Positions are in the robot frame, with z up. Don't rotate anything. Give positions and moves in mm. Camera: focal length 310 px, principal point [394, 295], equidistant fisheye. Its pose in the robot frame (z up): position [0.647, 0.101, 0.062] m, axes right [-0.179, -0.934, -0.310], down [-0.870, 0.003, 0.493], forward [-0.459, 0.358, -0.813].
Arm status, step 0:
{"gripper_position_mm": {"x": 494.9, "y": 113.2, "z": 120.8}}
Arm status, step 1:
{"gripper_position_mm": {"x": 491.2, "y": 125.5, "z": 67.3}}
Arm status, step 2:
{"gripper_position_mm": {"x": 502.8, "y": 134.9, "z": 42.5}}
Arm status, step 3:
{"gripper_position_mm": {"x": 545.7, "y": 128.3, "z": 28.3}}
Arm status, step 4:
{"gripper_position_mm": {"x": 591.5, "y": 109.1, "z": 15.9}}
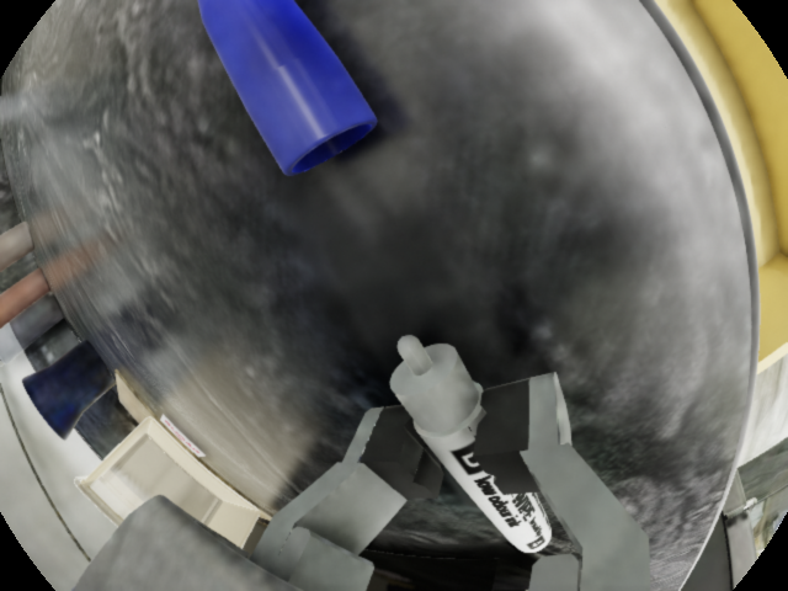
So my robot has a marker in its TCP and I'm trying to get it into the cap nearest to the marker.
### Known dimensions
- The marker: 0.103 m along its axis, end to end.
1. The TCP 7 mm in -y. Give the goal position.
{"x": 591.5, "y": 102.1, "z": 15.9}
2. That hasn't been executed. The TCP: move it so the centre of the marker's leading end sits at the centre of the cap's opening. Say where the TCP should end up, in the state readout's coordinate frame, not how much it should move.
{"x": 624.1, "y": 117.9, "z": 9.0}
